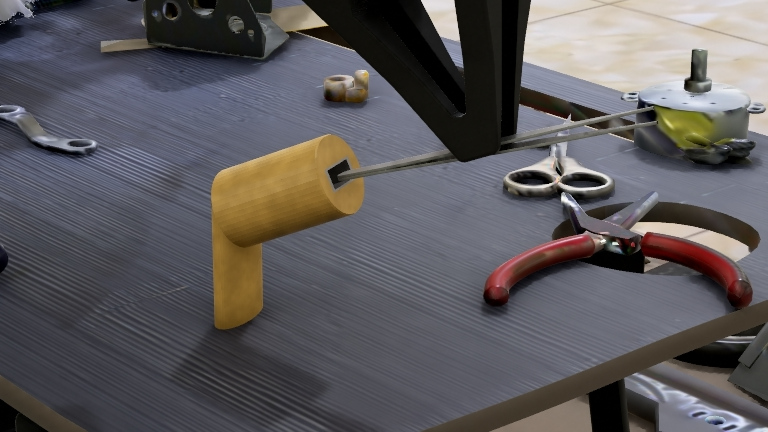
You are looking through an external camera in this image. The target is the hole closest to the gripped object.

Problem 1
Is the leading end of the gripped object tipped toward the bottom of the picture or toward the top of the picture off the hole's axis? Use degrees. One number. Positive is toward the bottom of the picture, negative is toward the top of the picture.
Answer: -6.1
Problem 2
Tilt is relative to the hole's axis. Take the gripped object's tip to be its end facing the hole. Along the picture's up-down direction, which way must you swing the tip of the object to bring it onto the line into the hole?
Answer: Downward
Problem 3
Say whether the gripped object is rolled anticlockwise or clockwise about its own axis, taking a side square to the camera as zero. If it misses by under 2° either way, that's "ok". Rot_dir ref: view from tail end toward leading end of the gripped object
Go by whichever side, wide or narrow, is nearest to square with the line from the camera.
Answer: anticlockwise
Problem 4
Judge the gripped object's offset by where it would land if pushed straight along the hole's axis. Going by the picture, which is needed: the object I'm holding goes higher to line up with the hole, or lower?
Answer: higher
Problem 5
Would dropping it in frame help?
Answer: No
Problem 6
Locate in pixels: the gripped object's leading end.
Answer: x=340, y=176
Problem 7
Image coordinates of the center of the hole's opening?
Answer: x=340, y=174
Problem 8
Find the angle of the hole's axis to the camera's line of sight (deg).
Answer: 58.9
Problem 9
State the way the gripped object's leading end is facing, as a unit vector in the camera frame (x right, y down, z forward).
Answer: [-0.85, 0.15, 0.50]
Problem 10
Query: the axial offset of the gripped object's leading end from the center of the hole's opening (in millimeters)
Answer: 0.6
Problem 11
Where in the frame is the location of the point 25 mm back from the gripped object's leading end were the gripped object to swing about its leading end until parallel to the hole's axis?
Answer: x=402, y=156
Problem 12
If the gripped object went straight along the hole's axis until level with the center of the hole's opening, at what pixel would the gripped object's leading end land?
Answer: x=339, y=177
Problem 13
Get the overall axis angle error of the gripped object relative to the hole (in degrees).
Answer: 6.1
